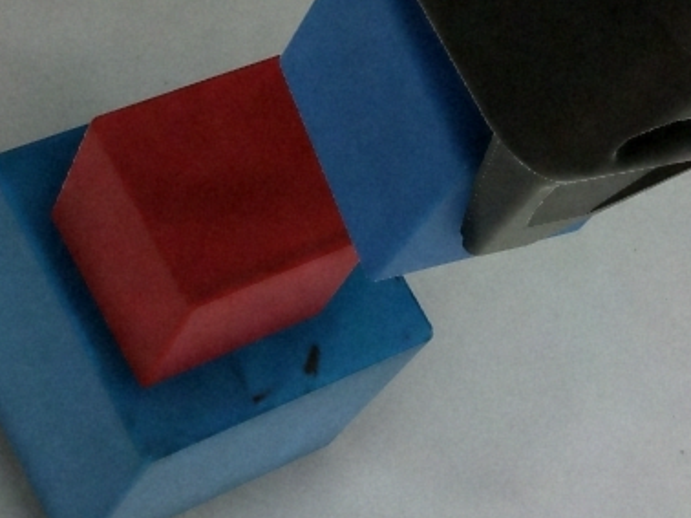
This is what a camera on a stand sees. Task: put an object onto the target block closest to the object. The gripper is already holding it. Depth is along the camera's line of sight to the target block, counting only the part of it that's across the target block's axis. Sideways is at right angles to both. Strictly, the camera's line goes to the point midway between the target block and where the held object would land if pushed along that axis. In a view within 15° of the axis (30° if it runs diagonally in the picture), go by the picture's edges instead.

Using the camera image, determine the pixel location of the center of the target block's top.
(240, 173)

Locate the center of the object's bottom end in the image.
(429, 147)

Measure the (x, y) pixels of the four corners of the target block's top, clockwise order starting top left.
(88, 115), (284, 49), (387, 229), (191, 308)

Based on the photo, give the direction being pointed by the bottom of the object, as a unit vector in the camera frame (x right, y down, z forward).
[-0.37, 0.43, 0.82]

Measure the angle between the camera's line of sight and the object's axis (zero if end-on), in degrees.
36°

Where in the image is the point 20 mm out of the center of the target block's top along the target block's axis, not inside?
(286, 99)

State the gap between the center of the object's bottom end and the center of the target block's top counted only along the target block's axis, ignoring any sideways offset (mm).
30.2 mm

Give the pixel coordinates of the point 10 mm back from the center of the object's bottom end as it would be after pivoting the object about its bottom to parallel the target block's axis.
(461, 106)

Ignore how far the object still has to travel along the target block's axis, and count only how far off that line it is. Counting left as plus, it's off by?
-17.1 mm

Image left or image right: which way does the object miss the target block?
Image right

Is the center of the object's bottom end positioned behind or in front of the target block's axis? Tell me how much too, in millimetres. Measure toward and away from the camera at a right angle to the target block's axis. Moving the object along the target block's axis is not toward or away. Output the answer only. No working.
in front, 0.8 mm

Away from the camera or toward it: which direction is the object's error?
Toward the camera.

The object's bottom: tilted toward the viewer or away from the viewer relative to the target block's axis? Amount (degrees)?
0°

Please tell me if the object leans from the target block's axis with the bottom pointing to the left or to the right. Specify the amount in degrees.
0°

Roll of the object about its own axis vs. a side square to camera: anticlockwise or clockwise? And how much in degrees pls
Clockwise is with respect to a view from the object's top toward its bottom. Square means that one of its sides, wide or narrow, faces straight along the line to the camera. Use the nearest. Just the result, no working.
clockwise, 33°

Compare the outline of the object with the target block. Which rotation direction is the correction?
Counterclockwise

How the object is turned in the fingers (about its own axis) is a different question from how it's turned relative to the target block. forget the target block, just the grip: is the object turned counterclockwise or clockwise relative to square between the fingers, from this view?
clockwise
